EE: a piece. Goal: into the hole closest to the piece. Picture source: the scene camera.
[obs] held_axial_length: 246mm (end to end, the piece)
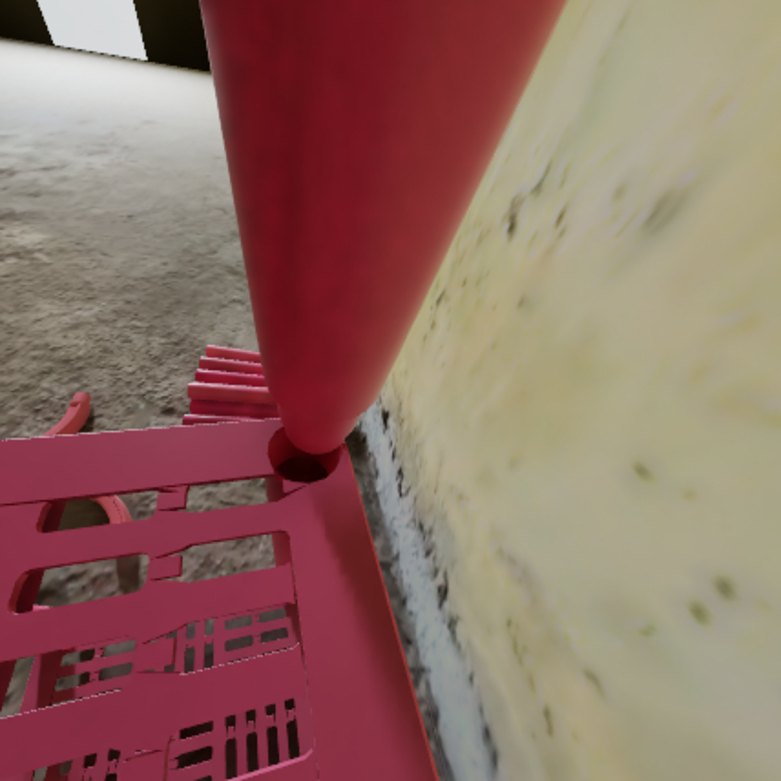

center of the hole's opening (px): (304, 450)
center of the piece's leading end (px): (316, 424)
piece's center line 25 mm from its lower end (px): (324, 367)
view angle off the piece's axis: 28°
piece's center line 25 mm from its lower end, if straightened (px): (327, 352)
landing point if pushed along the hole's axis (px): (314, 438)
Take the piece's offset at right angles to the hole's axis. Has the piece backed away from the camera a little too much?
Yes
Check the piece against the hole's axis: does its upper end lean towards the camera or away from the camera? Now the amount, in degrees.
10° towards
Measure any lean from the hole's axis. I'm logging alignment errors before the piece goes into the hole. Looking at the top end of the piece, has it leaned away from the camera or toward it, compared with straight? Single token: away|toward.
toward
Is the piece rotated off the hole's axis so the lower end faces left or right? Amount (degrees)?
1° right
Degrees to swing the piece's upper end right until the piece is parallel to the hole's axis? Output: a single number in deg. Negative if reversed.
1
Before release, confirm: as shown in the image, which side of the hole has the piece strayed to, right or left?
Right
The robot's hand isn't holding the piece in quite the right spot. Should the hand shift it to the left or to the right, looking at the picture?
It should shift it to the left.
